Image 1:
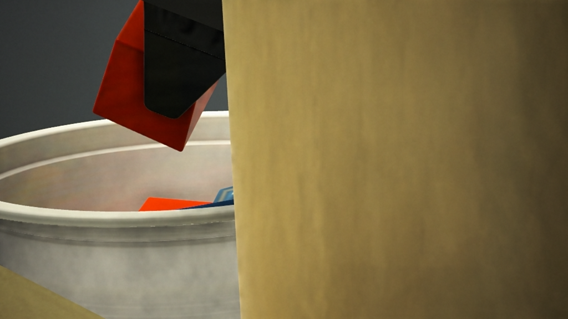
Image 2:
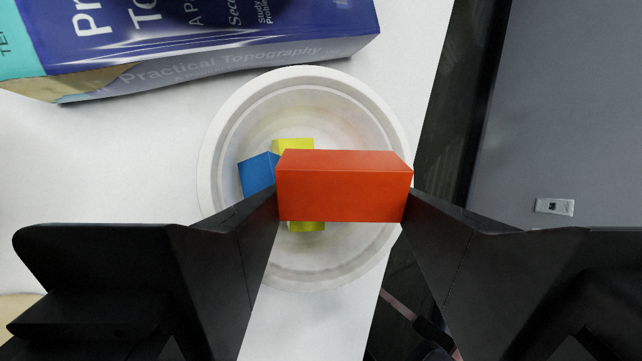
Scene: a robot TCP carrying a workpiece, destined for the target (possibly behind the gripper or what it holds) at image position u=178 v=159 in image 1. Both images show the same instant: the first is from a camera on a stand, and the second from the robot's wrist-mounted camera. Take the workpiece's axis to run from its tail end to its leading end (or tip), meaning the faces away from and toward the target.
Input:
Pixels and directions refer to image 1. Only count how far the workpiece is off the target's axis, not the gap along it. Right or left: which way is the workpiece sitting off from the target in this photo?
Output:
left

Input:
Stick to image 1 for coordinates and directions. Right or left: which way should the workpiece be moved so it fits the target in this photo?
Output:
right

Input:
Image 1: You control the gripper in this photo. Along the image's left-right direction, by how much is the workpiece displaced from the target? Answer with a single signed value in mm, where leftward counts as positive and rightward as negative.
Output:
+3.4 mm

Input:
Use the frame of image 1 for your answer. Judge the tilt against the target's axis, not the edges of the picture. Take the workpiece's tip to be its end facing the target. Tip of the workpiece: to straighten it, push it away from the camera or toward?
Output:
Toward

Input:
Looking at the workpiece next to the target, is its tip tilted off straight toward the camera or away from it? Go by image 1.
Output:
Its tip is tilted off away from the camera.

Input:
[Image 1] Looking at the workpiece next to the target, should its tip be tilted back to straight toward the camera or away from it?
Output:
Its tip should be tilted back toward the camera.

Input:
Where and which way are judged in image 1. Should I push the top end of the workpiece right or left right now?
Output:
Left

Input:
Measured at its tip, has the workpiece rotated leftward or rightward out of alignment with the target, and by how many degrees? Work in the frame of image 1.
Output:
Leftward, 21.0°

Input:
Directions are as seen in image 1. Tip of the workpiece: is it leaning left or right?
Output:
Left.
